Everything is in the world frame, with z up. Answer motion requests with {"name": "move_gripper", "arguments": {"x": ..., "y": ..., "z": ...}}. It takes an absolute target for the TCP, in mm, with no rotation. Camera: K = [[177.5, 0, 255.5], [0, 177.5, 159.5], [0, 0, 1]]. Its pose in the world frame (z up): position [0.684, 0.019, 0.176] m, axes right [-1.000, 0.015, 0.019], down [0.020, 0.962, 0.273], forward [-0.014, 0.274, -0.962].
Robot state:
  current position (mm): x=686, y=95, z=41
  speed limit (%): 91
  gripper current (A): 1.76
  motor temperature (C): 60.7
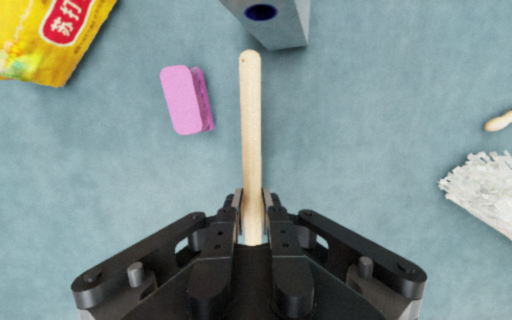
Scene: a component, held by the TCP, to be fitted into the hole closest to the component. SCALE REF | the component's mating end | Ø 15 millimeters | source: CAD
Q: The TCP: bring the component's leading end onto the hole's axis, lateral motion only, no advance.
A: {"name": "move_gripper", "arguments": {"x": 678, "y": 95, "z": 43}}
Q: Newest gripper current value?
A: 1.76 A
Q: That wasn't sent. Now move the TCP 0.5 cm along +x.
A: {"name": "move_gripper", "arguments": {"x": 691, "y": 95, "z": 41}}
